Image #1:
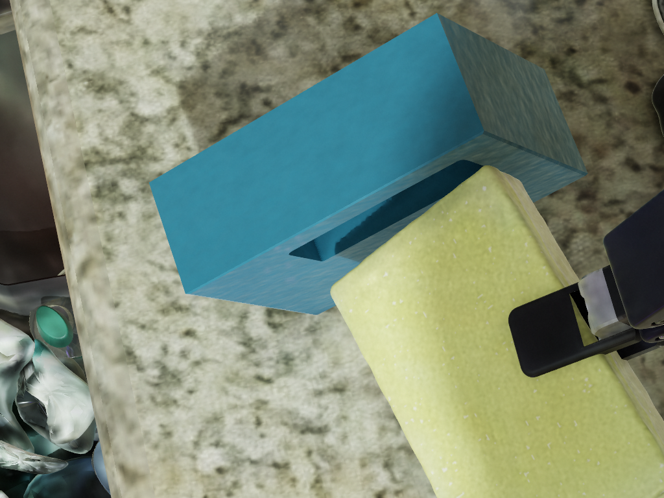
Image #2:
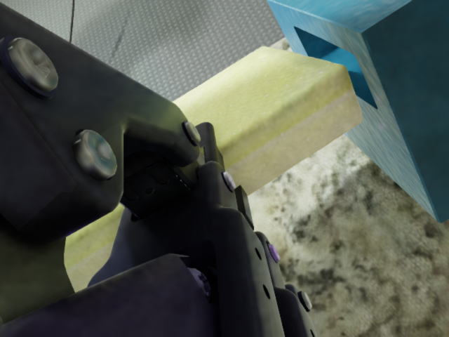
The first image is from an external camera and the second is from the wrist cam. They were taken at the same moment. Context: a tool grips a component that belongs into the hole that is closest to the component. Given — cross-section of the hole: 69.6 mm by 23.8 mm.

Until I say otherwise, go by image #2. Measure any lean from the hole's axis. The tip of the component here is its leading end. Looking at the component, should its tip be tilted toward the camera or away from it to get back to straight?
toward
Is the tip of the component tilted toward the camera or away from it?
away
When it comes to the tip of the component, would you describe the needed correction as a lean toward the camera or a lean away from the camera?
Toward
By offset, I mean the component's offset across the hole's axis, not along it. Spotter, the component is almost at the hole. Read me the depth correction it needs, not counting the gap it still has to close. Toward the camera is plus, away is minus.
-10.3 mm
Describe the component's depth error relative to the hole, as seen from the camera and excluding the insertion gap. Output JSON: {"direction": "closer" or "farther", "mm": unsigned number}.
{"direction": "closer", "mm": 10.3}
